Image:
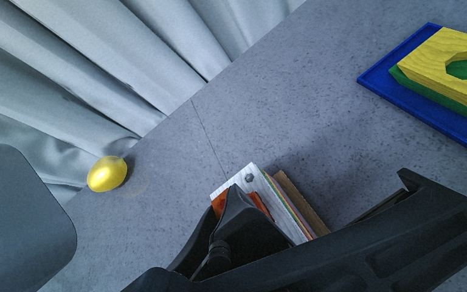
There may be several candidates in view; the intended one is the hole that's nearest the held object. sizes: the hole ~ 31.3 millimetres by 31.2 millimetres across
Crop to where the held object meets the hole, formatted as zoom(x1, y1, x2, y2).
zoom(200, 180, 300, 280)
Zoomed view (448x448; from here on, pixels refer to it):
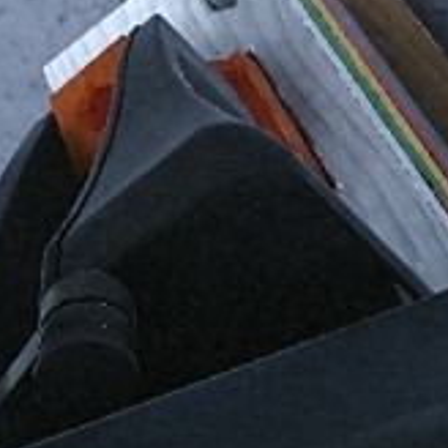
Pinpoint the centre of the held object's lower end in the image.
(232, 171)
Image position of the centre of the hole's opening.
(227, 159)
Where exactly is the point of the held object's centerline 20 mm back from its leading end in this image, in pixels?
(174, 142)
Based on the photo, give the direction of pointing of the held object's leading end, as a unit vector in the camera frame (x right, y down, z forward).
[0.57, 0.50, 0.65]
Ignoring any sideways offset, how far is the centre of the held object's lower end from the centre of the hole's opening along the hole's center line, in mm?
4.6 mm
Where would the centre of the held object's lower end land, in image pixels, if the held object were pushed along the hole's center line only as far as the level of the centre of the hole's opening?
(242, 173)
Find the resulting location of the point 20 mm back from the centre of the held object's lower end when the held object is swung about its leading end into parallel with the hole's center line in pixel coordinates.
(186, 160)
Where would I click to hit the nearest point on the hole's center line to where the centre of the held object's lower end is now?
(217, 157)
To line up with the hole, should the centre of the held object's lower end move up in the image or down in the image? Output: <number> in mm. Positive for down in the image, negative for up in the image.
-1.8
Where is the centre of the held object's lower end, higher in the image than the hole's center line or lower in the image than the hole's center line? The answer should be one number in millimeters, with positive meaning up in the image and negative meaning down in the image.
-1.8
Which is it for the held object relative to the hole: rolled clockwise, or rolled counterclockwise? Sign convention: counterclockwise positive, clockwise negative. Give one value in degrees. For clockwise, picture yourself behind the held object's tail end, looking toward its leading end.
2
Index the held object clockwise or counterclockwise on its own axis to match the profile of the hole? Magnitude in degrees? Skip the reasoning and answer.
2 degrees clockwise
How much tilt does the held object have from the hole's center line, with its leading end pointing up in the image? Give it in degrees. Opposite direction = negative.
-7
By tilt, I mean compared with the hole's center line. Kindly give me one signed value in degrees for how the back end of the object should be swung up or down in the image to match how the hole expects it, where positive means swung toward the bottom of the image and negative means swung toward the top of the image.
+7°
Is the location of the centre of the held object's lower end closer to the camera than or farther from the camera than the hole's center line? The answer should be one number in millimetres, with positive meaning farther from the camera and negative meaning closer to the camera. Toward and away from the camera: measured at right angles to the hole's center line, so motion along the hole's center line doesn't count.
-3.6
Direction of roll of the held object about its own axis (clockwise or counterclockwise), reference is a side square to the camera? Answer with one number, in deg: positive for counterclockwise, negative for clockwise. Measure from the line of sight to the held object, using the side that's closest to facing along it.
-32
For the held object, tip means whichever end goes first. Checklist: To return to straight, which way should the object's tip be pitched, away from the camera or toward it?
The tip should be pitched 9° away from the camera.
